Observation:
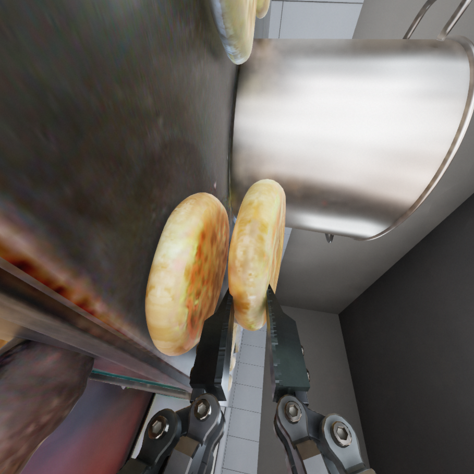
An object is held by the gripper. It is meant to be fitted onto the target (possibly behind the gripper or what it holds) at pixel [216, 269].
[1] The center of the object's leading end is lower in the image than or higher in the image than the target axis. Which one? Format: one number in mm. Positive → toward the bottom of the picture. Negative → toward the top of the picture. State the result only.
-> -18.7
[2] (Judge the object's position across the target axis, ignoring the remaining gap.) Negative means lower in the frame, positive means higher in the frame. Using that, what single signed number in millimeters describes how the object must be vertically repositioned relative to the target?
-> -18.7 mm
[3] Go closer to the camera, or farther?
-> Closer.
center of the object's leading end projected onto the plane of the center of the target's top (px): x=222, y=247
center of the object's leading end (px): x=250, y=251
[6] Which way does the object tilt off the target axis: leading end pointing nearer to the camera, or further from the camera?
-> further
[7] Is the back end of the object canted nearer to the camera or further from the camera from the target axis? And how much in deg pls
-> 11.6° nearer
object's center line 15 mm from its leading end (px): x=267, y=253
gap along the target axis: 24.5 mm
